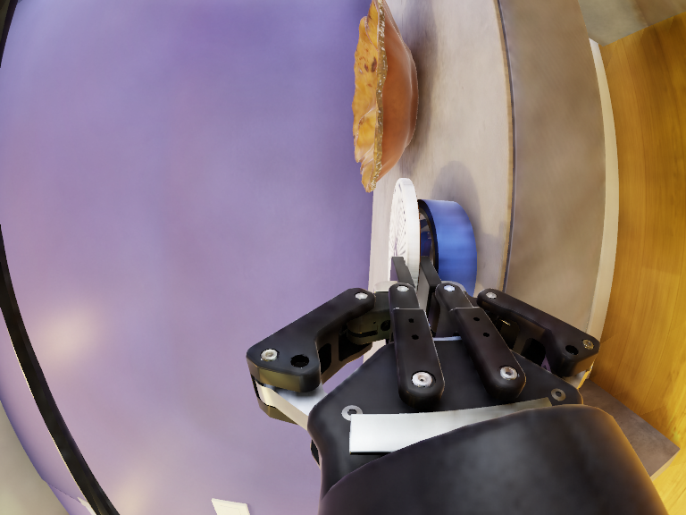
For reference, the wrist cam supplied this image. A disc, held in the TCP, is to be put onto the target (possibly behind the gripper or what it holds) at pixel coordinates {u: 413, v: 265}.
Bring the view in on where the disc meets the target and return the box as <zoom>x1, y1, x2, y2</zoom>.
<zoom>270, 100, 580, 410</zoom>
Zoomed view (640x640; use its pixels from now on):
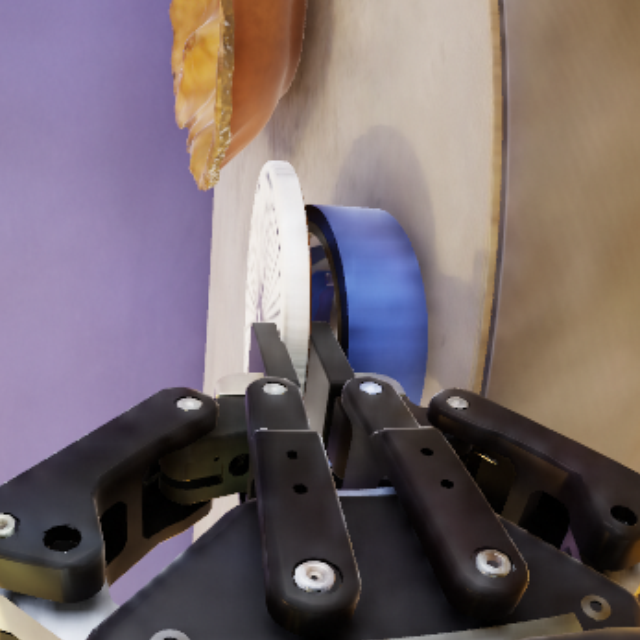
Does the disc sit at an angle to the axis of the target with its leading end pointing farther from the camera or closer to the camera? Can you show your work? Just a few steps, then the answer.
If it were straight, the disc would be seen about 74° from end-on
It's seen about 81° from end-on
Its tail end leans 81 - 74 = 7° farther from the camera, so its leading end points closer to the camera
Answer: closer
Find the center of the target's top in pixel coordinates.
[296, 341]
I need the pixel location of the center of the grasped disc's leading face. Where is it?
[282, 317]
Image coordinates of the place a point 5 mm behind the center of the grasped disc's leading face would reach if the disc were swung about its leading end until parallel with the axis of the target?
[268, 317]
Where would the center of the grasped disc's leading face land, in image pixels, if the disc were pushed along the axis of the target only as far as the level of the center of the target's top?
[300, 318]
